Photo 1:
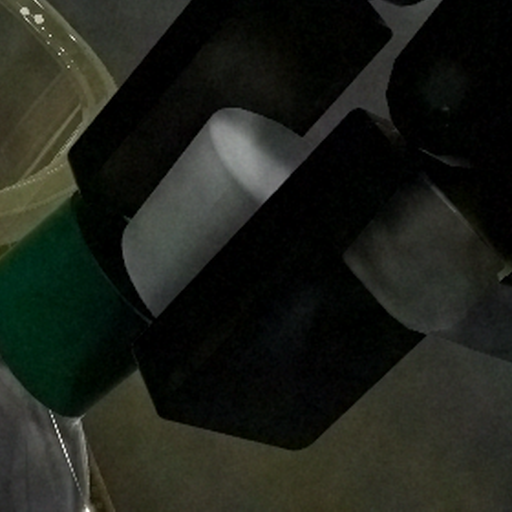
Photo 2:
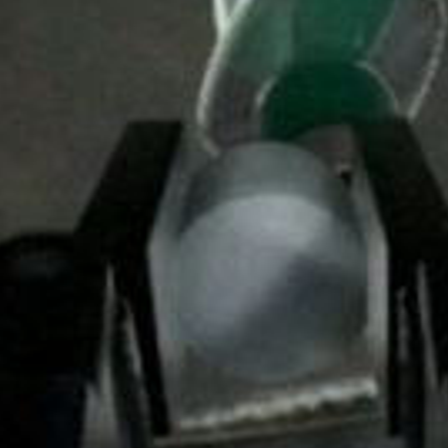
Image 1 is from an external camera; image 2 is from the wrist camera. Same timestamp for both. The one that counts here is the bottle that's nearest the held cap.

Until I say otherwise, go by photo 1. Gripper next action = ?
Swing the held cap's tail end 9.3 degrees down in the image and 11.6 degrees away from the camera, pivoting on its leading end. Shift the held cap 8.5 mm up in the image and 4.5 mm away from the camera. Then slide it straight on.
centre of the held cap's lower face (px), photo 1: [205, 295]
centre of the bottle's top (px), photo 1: [128, 259]
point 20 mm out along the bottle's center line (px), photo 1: [248, 155]
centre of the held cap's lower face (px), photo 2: [266, 228]
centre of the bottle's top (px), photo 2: [337, 184]
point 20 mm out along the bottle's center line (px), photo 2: [354, 282]
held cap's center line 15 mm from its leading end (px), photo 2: [268, 278]
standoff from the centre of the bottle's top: 6.5 mm
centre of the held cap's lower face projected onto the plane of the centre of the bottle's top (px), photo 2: [265, 198]
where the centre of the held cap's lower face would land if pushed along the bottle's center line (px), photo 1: [164, 330]
